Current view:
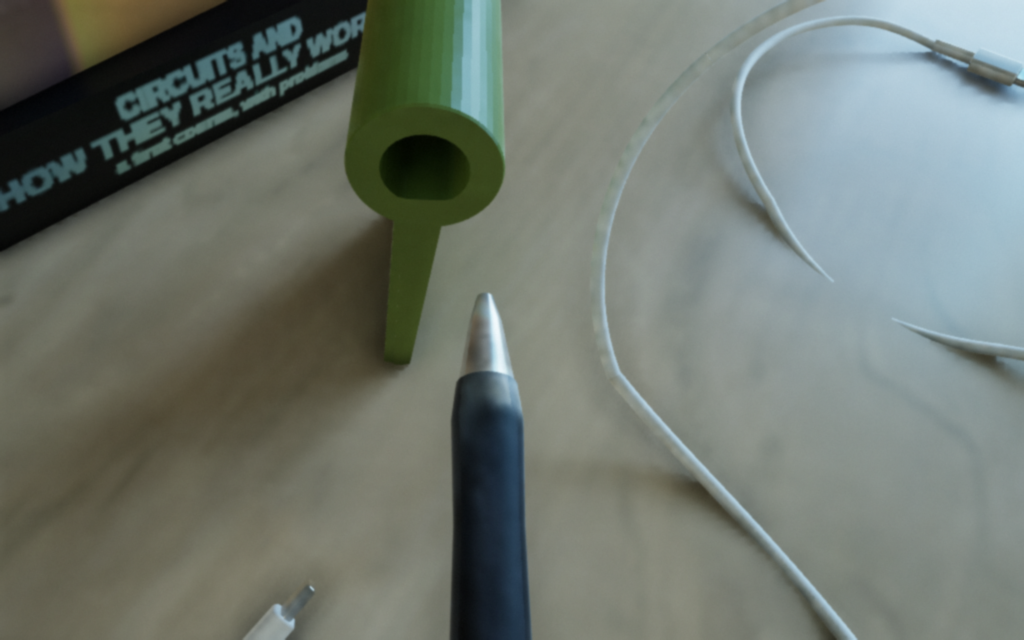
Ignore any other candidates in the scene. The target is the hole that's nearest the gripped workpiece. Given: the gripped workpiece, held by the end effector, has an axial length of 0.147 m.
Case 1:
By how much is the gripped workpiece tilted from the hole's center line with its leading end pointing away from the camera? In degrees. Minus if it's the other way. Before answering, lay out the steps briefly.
If it were straight, the gripped workpiece would be seen about 50° from end-on
It's seen about 56° from end-on
Its back end leans 56 - 50 = 6° farther from the camera, so its leading end points closer to the camera
=> -6
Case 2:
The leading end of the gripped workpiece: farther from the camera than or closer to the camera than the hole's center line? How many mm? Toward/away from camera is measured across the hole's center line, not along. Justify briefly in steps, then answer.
Leading end at [485, 297], hole at [425, 171]
Gap along the axis ≈ 23.7 mm
Pushed straight in, it lands at [484, 195]
Its miss has a component of 22.3 px farther from the camera
Scale that way ≈ 4.28 px/mm
Offset = 22.3 / 4.28 = 5.2 mm
=> 5.2 mm farther
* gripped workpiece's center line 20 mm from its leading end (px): [484, 409]
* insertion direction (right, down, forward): [-0.02, -0.78, 0.63]
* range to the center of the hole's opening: 15.1 cm
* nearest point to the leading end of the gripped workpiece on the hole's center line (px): [418, 273]
